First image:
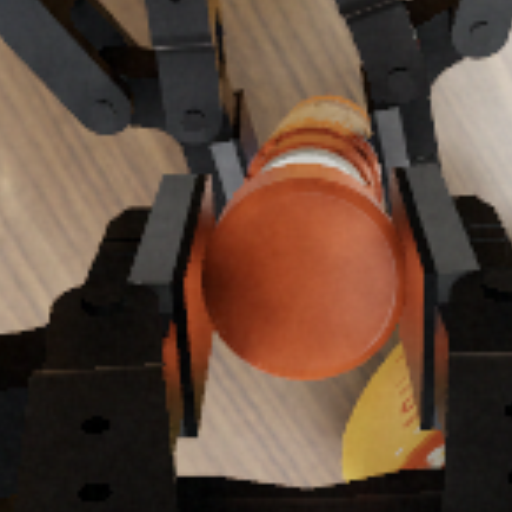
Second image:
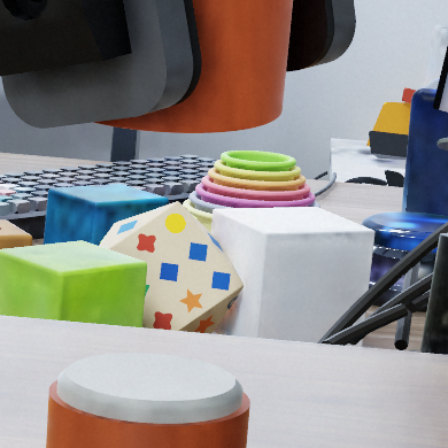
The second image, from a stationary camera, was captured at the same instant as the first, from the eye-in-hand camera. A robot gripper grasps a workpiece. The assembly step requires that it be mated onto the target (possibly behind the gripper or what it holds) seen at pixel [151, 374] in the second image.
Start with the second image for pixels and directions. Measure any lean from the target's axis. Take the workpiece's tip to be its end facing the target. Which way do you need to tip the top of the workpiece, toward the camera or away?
away
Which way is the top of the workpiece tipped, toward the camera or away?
toward
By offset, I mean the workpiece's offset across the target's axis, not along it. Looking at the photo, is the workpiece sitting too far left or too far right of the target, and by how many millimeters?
Too far left, 1.0 mm
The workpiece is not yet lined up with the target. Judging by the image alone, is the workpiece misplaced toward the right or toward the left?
Toward the left
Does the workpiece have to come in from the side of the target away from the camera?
No
